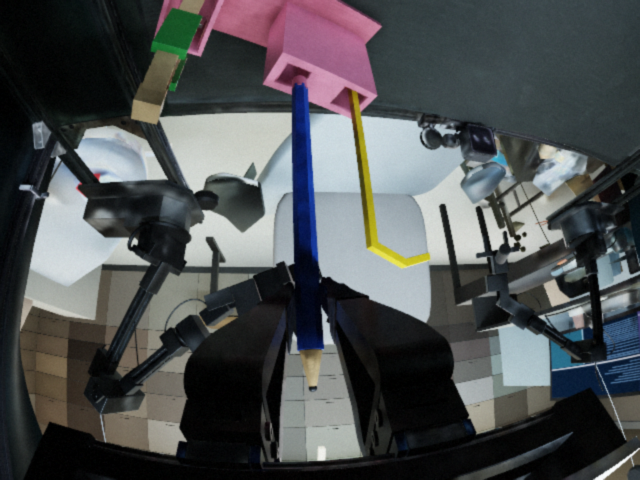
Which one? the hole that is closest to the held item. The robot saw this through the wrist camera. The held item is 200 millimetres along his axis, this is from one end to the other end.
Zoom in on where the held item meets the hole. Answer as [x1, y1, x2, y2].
[240, 30, 340, 130]
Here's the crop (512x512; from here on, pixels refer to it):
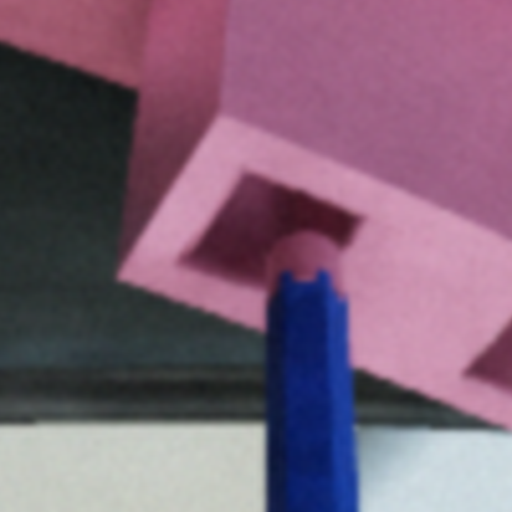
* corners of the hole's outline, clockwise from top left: [240, 168], [365, 219], [297, 307], [178, 262]
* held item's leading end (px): [304, 257]
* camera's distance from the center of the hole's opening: 24.4 cm
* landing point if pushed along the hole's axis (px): [305, 238]
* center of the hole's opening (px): [270, 240]
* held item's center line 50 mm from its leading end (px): [311, 486]

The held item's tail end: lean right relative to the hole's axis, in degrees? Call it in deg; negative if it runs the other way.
1
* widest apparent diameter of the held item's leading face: 74 px
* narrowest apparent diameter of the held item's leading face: 58 px
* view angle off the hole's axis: 39°

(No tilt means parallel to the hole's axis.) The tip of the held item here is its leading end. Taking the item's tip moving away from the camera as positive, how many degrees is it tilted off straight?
5°

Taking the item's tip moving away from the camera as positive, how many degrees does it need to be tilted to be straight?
-5°
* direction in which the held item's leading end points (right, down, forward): [-0.06, -0.89, 0.45]
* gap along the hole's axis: 4.6 mm
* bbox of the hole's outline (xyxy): [178, 168, 365, 307]
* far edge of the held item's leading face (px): [304, 286]

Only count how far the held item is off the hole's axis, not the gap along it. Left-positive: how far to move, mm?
5.0 mm

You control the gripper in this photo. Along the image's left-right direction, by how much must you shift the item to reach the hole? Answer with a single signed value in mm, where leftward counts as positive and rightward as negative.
+5.0 mm
